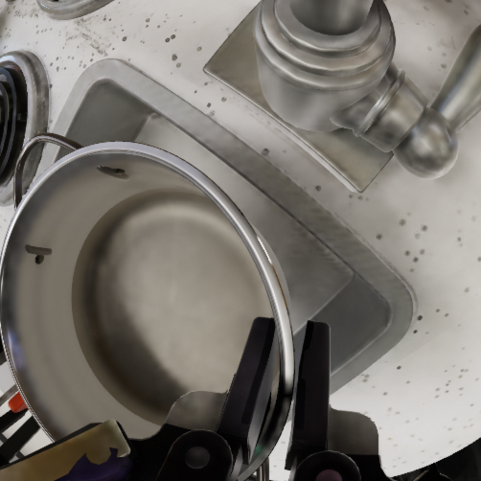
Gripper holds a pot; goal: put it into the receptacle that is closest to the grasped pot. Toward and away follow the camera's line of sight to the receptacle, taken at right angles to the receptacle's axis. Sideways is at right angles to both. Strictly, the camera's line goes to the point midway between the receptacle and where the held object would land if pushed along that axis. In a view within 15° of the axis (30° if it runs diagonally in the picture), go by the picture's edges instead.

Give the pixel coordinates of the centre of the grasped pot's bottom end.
x=173, y=311
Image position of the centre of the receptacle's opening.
x=162, y=285
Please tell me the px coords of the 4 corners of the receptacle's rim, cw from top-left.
x=98, y=72, x=401, y=315, x=231, y=438, x=23, y=258
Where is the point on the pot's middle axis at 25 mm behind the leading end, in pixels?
x=145, y=322
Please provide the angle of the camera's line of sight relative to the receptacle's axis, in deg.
36
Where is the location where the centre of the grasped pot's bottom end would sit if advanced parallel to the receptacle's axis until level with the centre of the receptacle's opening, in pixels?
x=190, y=292
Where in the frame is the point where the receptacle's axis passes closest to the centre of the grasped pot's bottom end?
x=142, y=302
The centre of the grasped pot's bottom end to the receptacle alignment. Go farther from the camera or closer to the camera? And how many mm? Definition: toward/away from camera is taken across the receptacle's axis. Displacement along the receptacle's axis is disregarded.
11 mm farther
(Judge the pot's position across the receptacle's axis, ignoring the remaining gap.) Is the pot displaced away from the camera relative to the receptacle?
No
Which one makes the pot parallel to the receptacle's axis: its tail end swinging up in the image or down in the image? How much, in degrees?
14° down
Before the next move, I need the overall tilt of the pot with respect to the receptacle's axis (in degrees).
17
